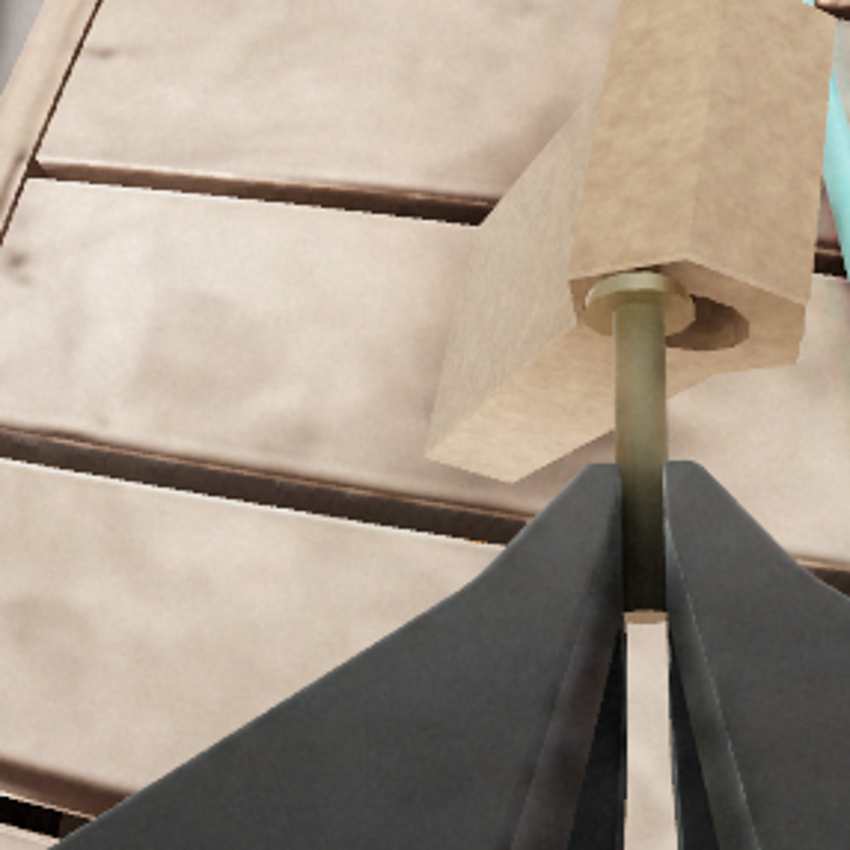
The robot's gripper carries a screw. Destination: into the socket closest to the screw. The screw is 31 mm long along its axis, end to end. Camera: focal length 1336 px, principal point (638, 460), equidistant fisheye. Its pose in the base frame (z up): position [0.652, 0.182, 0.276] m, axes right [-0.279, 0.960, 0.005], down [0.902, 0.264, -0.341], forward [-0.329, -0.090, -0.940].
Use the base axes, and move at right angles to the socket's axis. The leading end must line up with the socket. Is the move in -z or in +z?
-z
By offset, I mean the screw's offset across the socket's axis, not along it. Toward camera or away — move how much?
7.5 mm away from the camera.
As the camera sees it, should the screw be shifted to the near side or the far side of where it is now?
the far side
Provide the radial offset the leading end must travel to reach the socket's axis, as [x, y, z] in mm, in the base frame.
[-0.7, 4.7, -7.7]
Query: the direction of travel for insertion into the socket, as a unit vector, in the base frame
[-0.99, -0.14, 0.00]
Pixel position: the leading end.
(638, 286)
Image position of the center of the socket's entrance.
(687, 323)
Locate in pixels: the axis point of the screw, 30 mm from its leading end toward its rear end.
(645, 606)
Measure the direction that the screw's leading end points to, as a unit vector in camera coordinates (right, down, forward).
[-0.02, -0.93, 0.36]
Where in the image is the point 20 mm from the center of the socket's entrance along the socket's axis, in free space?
(658, 519)
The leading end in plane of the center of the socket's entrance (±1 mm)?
Yes
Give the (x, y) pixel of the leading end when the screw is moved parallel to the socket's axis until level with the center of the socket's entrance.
(639, 280)
